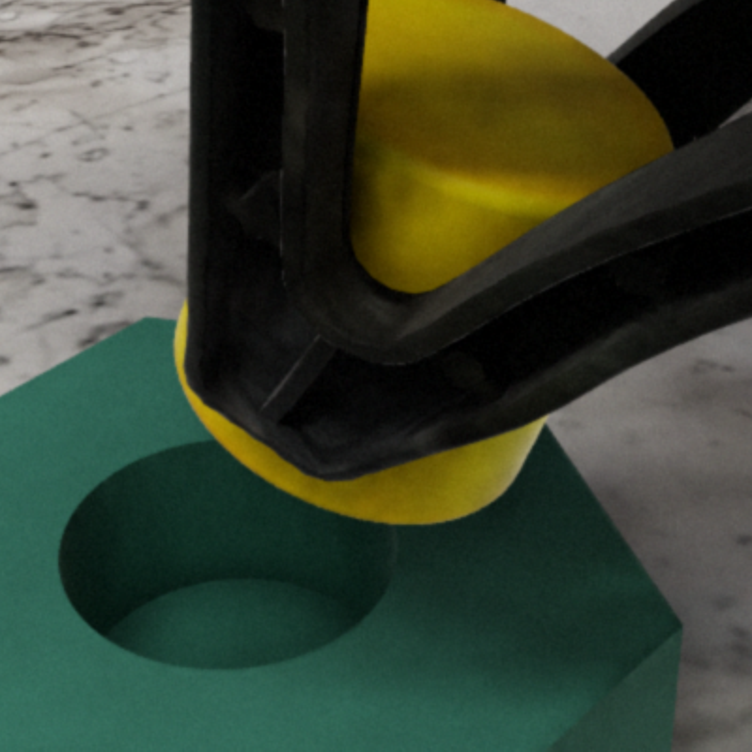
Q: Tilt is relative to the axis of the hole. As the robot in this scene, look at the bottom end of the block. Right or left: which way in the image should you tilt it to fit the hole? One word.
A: right
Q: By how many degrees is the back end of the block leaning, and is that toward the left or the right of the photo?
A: 19.1°, toward the right.
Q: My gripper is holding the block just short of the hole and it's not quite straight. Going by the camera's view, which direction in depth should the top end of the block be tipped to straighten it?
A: Away from the camera
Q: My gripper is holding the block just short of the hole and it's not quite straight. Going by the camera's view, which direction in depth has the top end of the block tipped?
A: Toward the camera
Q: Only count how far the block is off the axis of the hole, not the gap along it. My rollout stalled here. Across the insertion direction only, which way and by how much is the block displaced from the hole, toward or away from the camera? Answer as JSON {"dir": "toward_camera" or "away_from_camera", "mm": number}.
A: {"dir": "toward_camera", "mm": 8}
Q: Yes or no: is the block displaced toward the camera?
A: Yes
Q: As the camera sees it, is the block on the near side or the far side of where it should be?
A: the near side
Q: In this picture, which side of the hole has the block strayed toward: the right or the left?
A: It has strayed toward the right.
